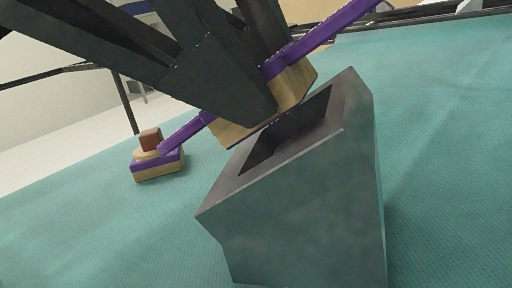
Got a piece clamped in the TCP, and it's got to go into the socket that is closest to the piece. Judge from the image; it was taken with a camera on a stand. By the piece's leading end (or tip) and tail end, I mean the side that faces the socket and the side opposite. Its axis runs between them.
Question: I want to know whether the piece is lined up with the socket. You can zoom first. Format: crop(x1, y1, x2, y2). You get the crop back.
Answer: crop(220, 20, 380, 180)
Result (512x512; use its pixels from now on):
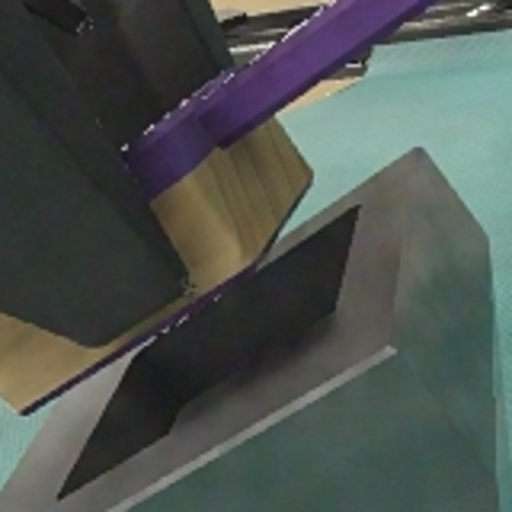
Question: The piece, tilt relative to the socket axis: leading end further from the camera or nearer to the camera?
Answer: Nearer
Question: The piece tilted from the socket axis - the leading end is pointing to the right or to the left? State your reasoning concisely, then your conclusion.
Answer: Leading end at [175, 296]
10 mm back along its center line: [119, 220]
If it were straight, that would be at [115, 224]
The difference has a component of 5.5 px to the right
At about 9.49 px/mm, that's 5.5 / 9.49 = 0.6 mm
Its tail end leans asin(0.6 / 10) = 3° that way, so its leading end points to the left
Answer: Left
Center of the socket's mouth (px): [213, 346]
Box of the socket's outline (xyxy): [51, 200, 361, 505]
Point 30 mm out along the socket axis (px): [33, 128]
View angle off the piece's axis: 82°
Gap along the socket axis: 6.9 mm
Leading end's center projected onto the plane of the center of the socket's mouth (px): [214, 344]
